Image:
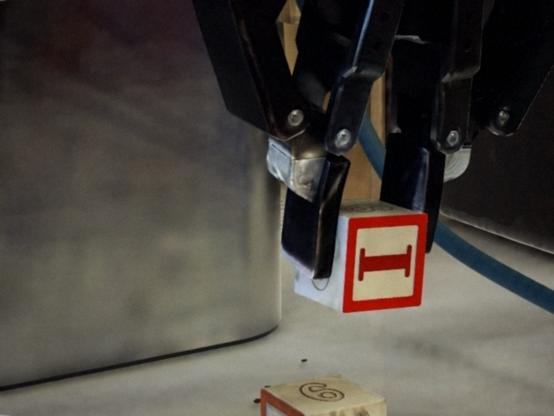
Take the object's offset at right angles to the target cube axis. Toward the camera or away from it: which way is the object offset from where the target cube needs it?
Toward
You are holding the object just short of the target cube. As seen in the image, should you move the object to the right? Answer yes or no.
No
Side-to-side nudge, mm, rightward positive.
-10.6 mm
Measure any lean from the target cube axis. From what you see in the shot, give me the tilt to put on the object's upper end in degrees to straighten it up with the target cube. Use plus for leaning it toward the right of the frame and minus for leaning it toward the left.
-3°
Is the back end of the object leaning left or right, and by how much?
Right, 3°
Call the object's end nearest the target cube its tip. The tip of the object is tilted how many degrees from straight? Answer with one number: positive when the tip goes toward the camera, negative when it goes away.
+4°
